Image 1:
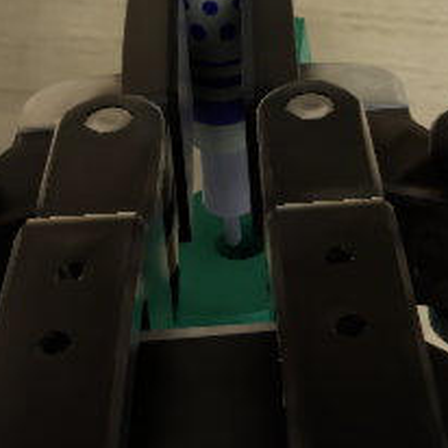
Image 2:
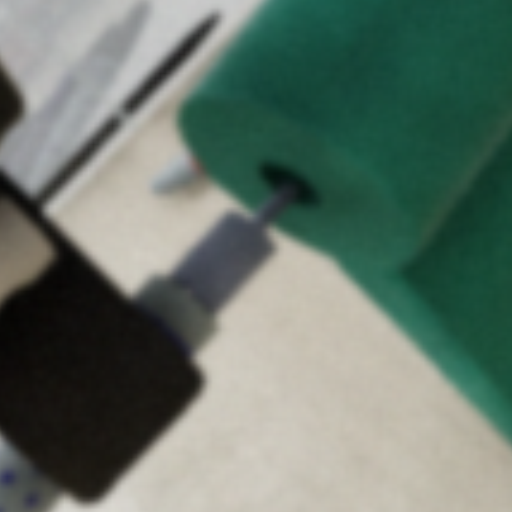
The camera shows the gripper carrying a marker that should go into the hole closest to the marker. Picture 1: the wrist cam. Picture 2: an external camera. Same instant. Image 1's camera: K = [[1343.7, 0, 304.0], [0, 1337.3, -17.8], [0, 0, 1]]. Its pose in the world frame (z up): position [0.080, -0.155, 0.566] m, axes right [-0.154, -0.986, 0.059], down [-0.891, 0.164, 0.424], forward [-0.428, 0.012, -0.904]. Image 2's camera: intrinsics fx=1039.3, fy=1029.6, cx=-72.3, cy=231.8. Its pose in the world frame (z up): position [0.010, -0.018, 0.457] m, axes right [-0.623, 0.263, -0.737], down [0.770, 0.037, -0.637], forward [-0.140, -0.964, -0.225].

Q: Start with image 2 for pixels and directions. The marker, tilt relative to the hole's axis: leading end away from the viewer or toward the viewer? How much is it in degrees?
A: 4.7° toward
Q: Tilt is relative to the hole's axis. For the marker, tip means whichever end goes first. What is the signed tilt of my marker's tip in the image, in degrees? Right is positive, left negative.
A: 5.4°
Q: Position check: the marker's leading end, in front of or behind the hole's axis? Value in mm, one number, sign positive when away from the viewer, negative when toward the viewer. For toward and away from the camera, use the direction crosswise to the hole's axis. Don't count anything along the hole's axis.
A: -1.5
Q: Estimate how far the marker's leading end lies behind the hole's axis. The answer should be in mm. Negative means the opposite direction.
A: -1.5
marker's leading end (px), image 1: (233, 244)
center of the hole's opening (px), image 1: (243, 241)
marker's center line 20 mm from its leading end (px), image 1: (225, 136)
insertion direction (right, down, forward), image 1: [0.15, 0.89, 0.43]
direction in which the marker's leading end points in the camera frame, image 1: [0.03, 0.88, 0.47]
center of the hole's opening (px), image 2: (289, 185)
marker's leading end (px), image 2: (295, 184)
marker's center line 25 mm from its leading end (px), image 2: (164, 325)
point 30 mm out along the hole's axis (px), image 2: (152, 364)
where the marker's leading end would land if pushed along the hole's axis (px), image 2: (295, 184)
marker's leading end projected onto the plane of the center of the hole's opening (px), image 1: (233, 244)
